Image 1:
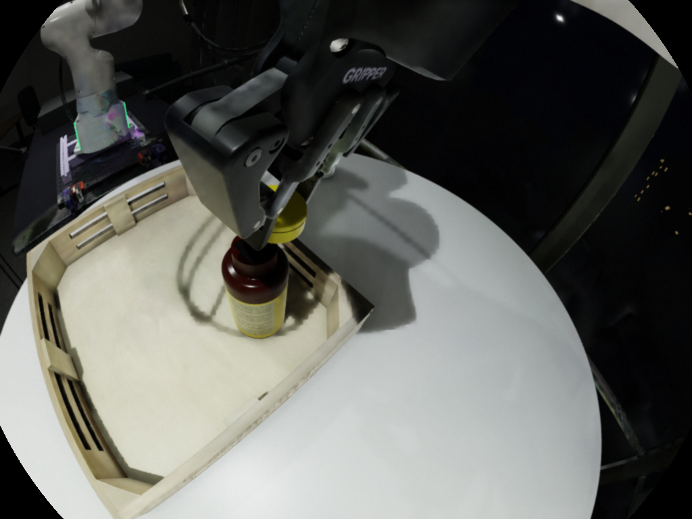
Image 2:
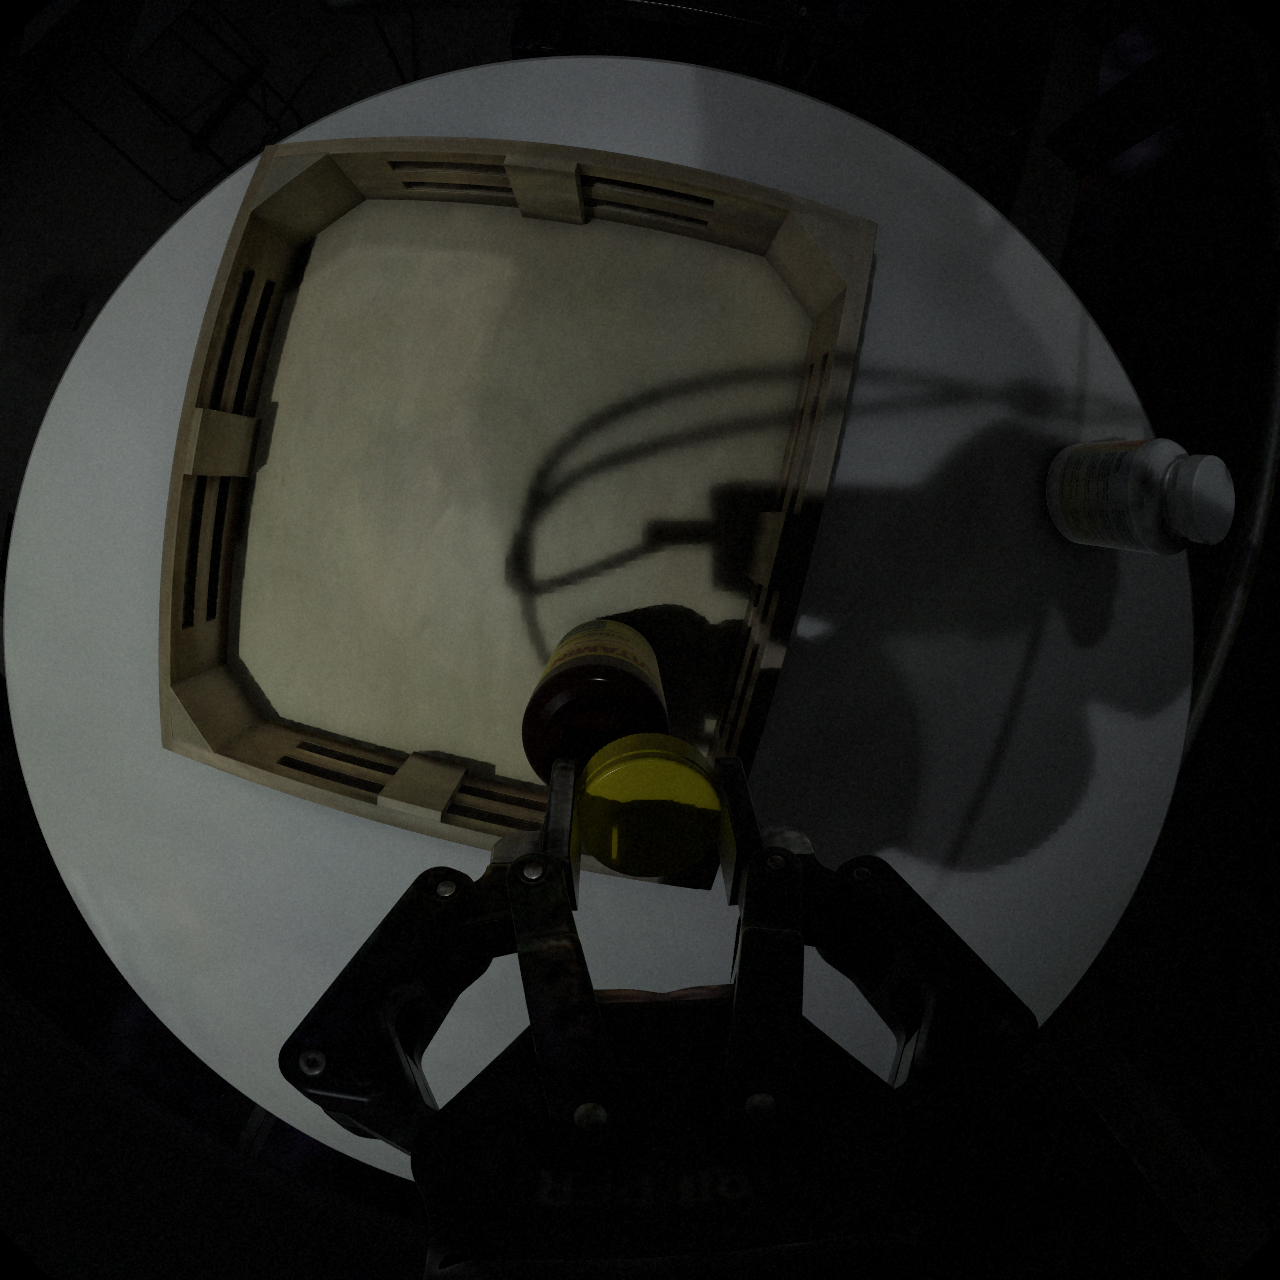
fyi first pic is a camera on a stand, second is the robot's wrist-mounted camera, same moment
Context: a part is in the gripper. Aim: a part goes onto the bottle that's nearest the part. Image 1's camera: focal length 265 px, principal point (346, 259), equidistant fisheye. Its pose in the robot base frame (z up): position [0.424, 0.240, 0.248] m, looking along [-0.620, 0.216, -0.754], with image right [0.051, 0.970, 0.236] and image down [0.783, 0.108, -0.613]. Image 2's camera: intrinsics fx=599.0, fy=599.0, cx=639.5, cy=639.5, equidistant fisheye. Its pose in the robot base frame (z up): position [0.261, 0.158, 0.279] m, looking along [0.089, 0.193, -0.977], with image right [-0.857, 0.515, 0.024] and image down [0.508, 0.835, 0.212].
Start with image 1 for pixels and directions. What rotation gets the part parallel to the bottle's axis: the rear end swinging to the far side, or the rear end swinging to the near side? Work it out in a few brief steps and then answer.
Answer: Leading end at (274, 220)
10 mm back along its center line: (276, 209)
If it were straight, that would be at (275, 208)
The difference has a component of 0.6 px to the near side
At about 1.04 px/mm, that's 0.6 / 1.04 = 0.6 mm
Its rear end leans asin(0.6 / 10) = 3° that way, so its leading end points to the far side
=> Far side

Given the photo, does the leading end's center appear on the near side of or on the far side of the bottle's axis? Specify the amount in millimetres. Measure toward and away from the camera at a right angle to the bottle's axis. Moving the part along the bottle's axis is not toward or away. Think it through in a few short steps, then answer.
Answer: Image 1: leading end at (274, 220), bottle at (254, 246)
Image 2: leading end at (647, 794), bottle at (592, 761)
Let g be the gap along the axis, d the offset away from image 1's camera, and s the offset to the right in image 1
s ≈ 13.5 mm
In image 1 it looks 16.6 mm out along the axis: 0.65 g + 0.76 d - 0.04 s = 16.6
In image 2 it looks 7.5 mm out along the axis: 0.41 g - 0.67 d + 0.62 s = 7.5
Solving: g = 14.5 mm, d = 10.2 mm
=> 10.2 mm to the far side

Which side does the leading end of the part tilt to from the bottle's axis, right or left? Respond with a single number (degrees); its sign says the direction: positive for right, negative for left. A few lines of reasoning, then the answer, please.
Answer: Leading end at (274, 220)
10 mm back along its center line: (276, 209)
If it were straight, that would be at (275, 208)
The difference has a component of 1.0 px right
At about 1.57 px/mm, that's 1.0 / 1.57 = 0.6 mm
Its rear end leans asin(0.6 / 10) = 3° that way, so its leading end points left
=> -3

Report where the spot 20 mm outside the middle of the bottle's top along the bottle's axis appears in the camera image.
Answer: (253, 224)

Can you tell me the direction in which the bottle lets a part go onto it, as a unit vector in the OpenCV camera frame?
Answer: [-0.24, 0.61, 0.75]

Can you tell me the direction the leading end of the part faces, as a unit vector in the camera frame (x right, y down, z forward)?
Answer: [-0.31, 0.57, 0.76]

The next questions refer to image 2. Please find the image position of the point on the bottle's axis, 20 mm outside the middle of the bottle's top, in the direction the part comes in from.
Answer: (588, 791)

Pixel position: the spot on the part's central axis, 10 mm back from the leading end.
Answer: (649, 814)

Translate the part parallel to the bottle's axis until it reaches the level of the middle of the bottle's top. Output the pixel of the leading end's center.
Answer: (646, 773)

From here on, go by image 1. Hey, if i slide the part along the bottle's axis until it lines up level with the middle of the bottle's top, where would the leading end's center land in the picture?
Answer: (273, 235)

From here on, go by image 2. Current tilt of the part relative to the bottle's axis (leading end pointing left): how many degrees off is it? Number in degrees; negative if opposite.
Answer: 0
